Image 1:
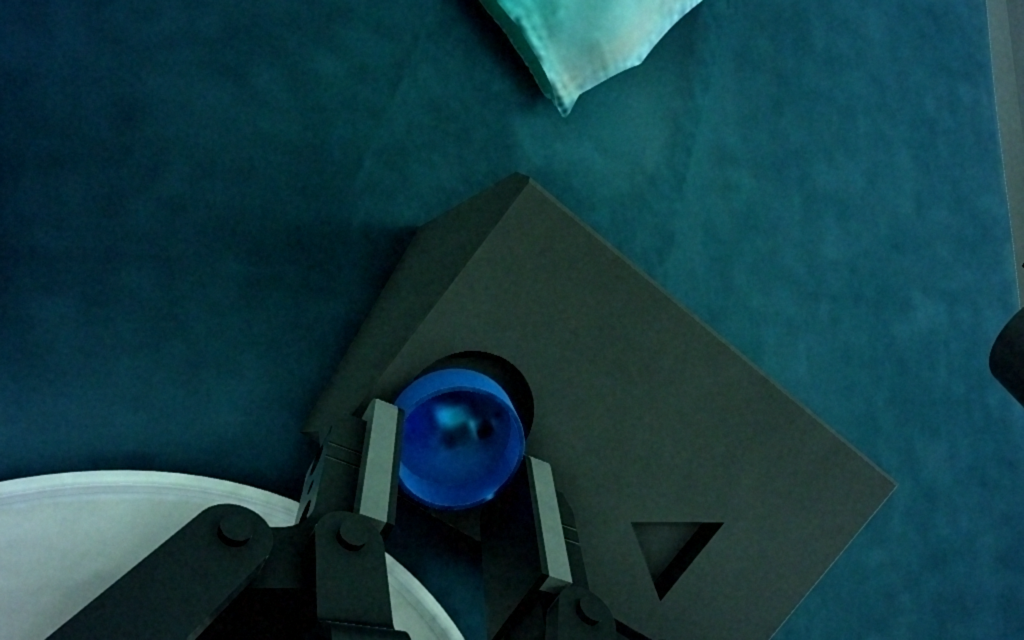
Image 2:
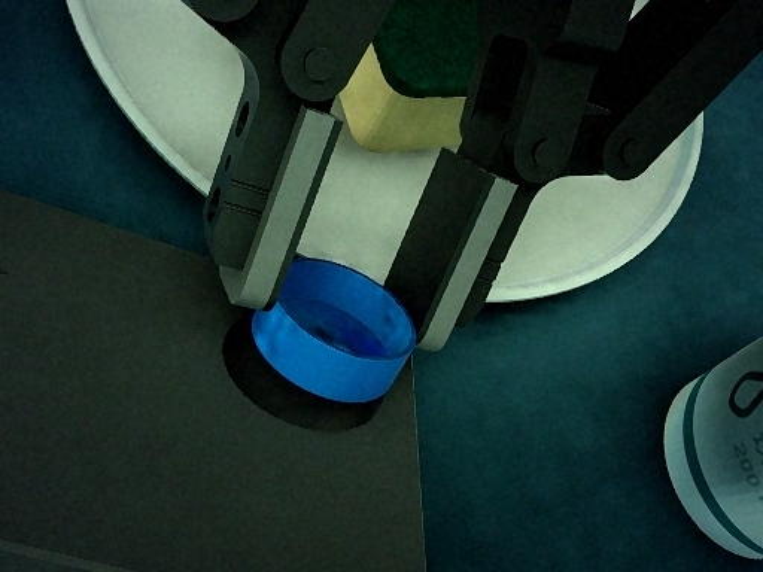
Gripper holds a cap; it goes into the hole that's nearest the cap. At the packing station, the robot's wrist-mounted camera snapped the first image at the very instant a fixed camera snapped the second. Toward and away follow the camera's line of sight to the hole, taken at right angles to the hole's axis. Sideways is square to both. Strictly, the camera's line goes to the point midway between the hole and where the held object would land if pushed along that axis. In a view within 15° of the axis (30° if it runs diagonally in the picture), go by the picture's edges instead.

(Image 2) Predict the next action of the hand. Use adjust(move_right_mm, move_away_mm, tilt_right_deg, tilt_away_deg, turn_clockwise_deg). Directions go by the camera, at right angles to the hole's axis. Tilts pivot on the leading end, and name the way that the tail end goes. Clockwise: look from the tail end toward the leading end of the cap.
adjust(-1.6, -4.3, -2, -3, 0)
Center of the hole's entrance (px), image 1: (467,416)
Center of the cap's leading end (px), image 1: (451,428)
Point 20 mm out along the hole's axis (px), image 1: (487,454)
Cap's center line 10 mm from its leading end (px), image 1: (457,448)
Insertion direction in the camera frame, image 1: [-0.26, -0.28, 0.92]
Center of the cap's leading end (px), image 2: (323,347)
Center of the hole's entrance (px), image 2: (305,366)
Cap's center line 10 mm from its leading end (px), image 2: (344,309)
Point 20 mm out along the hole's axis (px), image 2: (343,287)
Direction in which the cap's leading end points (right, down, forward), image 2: [-0.43, 0.77, 0.47]
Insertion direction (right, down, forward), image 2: [-0.39, 0.76, 0.52]
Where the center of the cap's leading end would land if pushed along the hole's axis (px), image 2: (318,357)
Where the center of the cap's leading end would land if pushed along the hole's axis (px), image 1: (449,424)
